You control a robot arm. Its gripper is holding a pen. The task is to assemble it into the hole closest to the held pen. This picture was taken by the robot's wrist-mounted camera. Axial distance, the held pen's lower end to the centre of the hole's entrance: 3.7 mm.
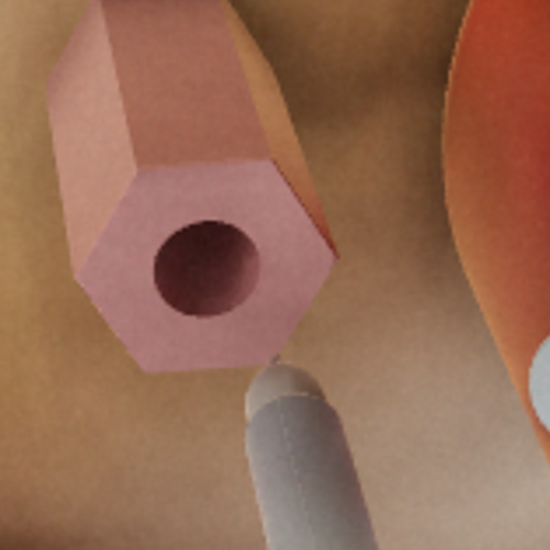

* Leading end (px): (273, 356)
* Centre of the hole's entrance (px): (206, 269)
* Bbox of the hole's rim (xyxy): [153, 220, 260, 317]
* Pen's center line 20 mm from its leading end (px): (303, 473)
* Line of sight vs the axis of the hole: 26.8°
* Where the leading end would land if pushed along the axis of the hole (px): (267, 337)
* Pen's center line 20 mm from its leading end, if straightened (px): (306, 473)

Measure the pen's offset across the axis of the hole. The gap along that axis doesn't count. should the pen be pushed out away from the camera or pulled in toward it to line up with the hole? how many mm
pulled in toward the camera, 8 mm

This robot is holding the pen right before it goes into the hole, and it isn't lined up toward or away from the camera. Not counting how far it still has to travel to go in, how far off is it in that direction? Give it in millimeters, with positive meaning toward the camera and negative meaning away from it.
-8 mm

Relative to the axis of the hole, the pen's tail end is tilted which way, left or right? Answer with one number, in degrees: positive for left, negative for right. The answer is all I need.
0.6

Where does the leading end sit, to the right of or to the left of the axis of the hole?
Right
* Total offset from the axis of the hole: 9 mm
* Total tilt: 0.6°
